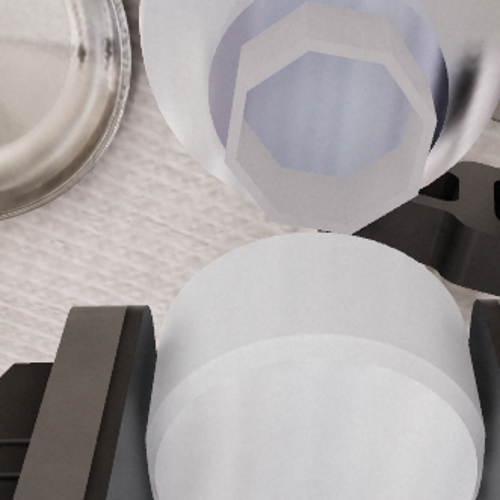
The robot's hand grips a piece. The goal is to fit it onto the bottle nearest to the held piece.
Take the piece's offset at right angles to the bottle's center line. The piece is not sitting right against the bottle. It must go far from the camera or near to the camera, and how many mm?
Near to the camera, by 8.8 mm.

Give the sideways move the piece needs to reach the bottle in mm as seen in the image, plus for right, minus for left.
+2.2 mm

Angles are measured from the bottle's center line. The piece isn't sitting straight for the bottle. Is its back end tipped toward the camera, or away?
Away
